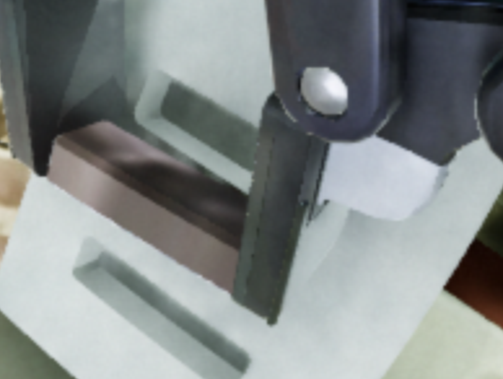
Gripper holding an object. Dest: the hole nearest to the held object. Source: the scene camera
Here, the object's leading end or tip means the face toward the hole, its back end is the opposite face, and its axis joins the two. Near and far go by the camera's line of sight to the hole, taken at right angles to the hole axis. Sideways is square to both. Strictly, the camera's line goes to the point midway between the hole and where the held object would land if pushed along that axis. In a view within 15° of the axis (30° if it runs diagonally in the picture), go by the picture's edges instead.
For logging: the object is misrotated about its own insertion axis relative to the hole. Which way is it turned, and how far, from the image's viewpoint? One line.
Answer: counterclockwise 4.1 degrees
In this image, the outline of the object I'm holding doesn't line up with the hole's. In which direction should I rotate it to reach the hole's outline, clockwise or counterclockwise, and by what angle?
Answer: Clockwise, 4.1°.
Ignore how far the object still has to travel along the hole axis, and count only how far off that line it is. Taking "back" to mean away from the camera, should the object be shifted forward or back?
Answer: forward
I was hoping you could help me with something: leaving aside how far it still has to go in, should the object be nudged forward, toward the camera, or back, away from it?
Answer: forward
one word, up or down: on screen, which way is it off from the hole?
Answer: down
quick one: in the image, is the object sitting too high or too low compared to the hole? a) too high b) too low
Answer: b
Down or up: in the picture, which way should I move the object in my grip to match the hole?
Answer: up
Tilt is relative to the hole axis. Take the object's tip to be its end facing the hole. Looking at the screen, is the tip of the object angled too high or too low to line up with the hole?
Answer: Too high
